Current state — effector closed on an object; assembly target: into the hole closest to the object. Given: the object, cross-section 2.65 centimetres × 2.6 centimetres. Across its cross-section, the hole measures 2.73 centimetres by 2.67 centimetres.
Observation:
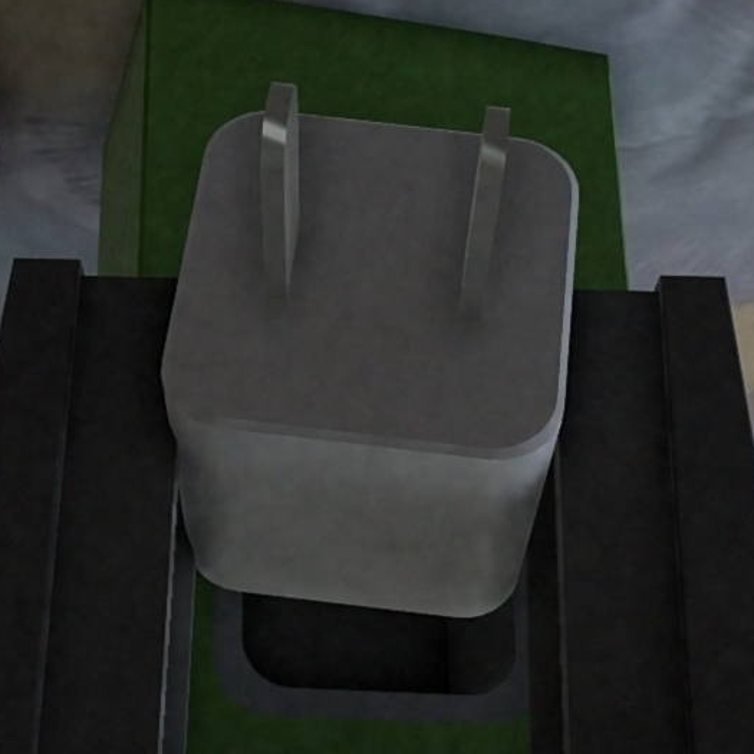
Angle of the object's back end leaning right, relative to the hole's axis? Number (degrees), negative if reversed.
-14
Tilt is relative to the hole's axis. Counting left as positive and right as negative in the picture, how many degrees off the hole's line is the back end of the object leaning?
14°
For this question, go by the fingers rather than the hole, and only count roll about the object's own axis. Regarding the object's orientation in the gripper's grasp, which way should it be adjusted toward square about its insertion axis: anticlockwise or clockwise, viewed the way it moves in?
Anticlockwise
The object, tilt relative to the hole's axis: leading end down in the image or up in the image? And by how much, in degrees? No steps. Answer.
Down, 6°
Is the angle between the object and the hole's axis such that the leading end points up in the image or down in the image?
Down
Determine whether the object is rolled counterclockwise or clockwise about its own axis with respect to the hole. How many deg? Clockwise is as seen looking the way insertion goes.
Clockwise, 9°
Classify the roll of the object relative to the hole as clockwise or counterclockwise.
Clockwise
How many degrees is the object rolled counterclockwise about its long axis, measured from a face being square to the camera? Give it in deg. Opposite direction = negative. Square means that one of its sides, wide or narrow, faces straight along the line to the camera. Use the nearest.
-3
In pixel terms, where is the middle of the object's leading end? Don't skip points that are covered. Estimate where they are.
[365, 461]
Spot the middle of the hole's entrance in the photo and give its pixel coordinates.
[379, 556]
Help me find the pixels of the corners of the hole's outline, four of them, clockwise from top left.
[243, 416], [504, 439], [518, 697], [241, 685]
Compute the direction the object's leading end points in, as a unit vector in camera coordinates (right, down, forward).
[-0.03, 0.48, 0.88]
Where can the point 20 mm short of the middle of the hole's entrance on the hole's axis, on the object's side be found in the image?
[444, 489]
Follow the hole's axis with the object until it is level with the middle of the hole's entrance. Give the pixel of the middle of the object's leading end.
[291, 552]
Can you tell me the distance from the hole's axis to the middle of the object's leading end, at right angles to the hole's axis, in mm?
8.8 mm
